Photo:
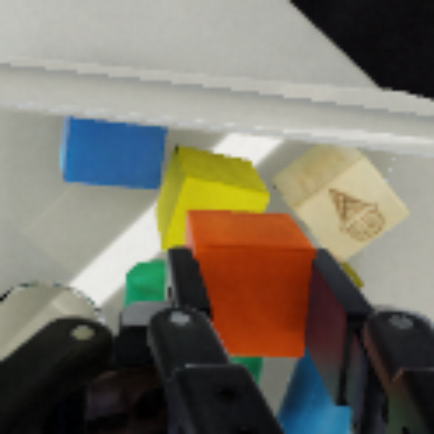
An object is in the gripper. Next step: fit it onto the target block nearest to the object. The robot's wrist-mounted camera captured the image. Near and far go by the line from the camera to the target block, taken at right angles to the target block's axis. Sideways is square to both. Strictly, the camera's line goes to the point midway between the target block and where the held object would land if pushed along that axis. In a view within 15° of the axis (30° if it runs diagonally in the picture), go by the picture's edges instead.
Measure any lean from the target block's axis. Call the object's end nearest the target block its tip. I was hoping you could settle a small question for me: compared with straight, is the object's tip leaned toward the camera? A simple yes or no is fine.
No
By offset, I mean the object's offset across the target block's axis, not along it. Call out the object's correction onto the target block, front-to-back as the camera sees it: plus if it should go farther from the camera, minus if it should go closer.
+9 mm
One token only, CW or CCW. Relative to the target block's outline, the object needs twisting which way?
CW
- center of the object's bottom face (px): x=233, y=259
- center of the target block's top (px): x=215, y=223
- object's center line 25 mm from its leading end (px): x=251, y=298
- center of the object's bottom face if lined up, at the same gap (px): x=242, y=284
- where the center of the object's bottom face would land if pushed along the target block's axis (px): x=207, y=202
